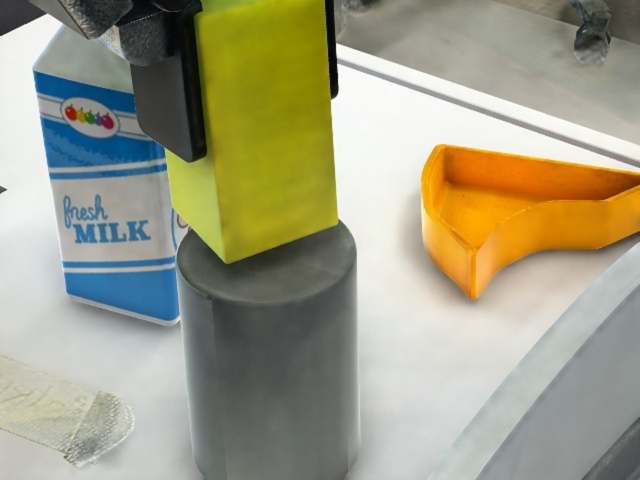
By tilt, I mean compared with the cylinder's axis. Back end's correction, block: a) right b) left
a
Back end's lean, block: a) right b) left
b
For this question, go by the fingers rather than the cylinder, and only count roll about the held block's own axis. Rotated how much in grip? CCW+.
-10°
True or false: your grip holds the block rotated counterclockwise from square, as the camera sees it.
False
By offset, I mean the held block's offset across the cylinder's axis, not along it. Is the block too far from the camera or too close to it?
Too far from the camera, by 3 mm.
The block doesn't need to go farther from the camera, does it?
No, it doesn't.
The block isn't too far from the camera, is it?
Yes, it is.
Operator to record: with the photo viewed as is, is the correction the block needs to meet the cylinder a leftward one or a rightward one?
Rightward
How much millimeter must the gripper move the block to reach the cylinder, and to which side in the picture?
2 mm to the right
